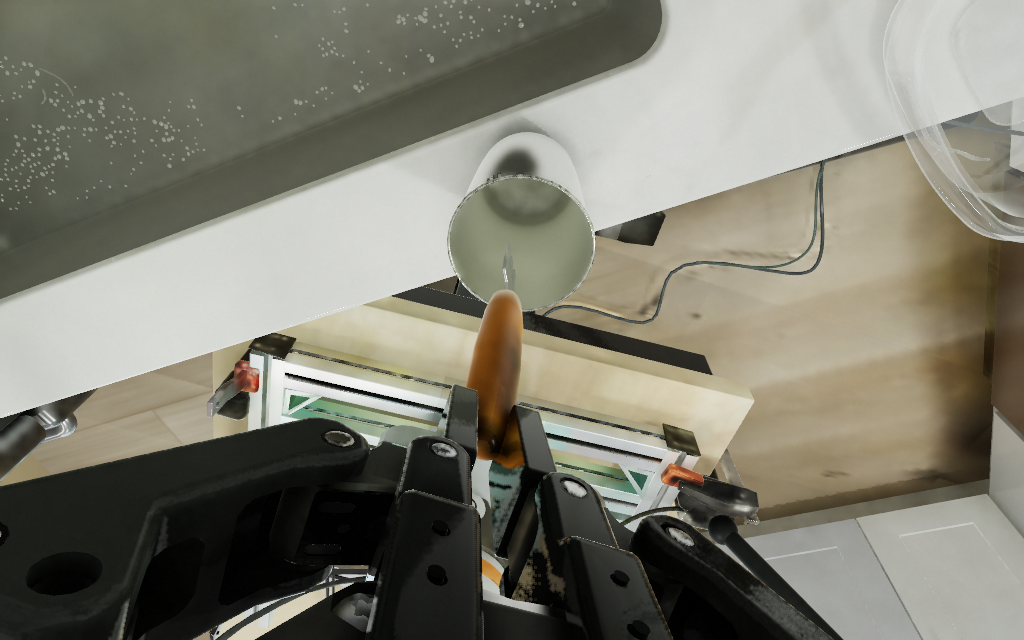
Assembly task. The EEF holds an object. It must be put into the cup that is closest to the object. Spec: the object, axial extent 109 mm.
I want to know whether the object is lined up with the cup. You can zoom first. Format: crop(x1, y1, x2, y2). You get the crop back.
crop(290, 20, 620, 350)
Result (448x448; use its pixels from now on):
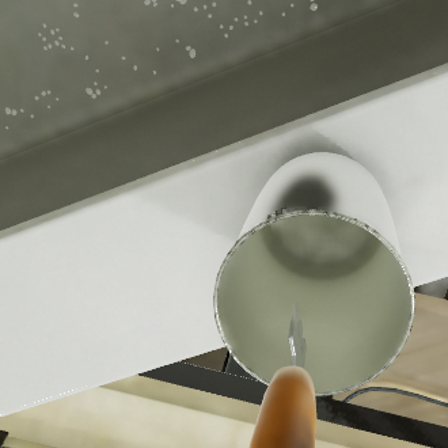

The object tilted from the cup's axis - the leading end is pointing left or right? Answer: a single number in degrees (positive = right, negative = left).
1

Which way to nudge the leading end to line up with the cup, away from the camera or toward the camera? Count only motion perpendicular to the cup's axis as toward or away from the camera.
Away

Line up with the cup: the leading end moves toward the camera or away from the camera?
Away

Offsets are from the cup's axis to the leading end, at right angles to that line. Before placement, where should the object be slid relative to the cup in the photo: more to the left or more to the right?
It should be slid more to the right.

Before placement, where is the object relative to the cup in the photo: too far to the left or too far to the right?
It's too far to the left.
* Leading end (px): (300, 324)
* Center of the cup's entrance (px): (313, 309)
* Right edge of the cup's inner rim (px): (409, 320)
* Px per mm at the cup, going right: 3.0
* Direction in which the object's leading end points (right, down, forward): [0.07, -0.51, 0.85]
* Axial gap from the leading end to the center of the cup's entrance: 22.2 mm
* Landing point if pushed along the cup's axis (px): (304, 294)
